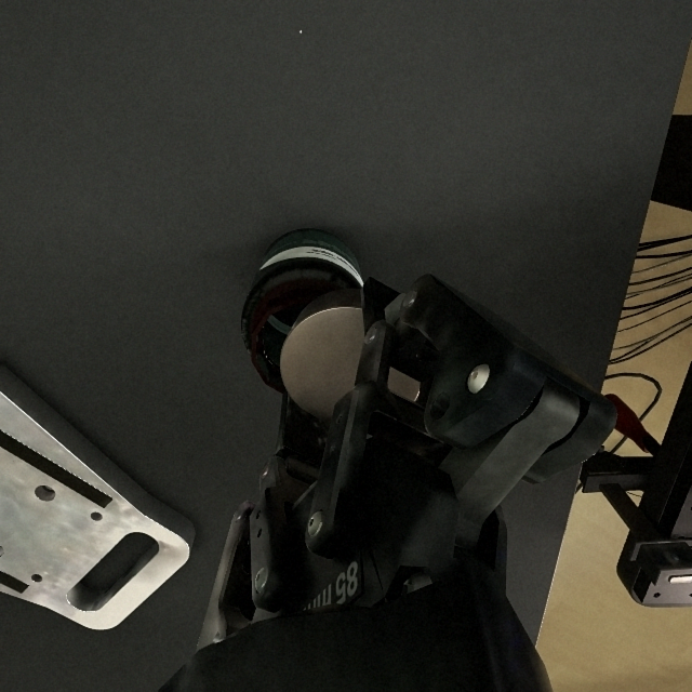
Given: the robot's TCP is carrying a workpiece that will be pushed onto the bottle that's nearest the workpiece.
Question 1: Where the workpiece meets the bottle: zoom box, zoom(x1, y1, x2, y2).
zoom(200, 130, 610, 540)
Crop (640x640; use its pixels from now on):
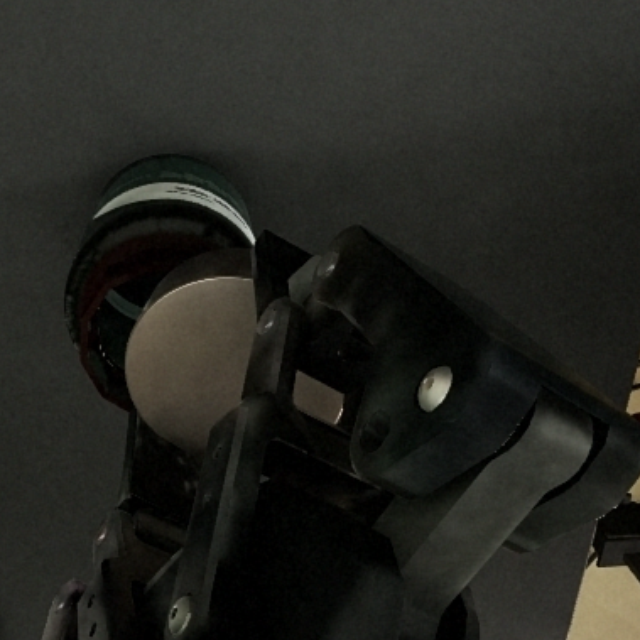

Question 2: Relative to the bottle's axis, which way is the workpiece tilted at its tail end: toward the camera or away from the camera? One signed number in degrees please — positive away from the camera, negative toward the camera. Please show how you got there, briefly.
If it were straight, the workpiece would be seen about 25° from end-on
It's seen about 29° from end-on
Its tail end leans 29 - 25 = 4° away from the camera, so its leading end points toward the camera
=> 4

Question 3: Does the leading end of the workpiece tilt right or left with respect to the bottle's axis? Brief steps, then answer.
Leading end at [243, 344]
10 mm back along its center line: [238, 363]
If it were straight, that would be at [246, 361]
The difference has a component of 7.6 px left
At about 3.99 px/mm, that's 7.6 / 3.99 = 1.9 mm
Its tail end leans asin(1.9 / 10) = 11° that way, so its leading end points right
=> right

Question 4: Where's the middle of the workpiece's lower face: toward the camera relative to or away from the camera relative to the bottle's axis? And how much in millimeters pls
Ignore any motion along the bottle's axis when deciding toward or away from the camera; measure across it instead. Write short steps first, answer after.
Leading end at [243, 344], bottle at [165, 346]
Gap along the axis ≈ 12.3 mm
Pushed straight on, it lands at [240, 326]
Its miss has a component of 16.0 px toward the camera
Scale that way ≈ 3.31 px/mm
Offset = 16.0 / 3.31 = 4.8 mm
=> toward, 4.8 mm

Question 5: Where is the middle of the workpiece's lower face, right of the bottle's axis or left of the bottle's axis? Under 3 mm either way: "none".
right

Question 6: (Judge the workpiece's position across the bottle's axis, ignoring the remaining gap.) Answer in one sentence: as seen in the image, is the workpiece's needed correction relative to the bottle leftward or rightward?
Its needed correction is leftward.

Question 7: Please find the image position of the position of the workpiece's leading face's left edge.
[142, 341]

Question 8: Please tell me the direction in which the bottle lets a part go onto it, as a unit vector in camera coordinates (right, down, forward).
[-0.05, -0.41, 0.91]

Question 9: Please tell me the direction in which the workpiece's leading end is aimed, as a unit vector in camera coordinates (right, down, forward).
[0.14, -0.46, 0.88]

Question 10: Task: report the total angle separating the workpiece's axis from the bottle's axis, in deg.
12 degrees
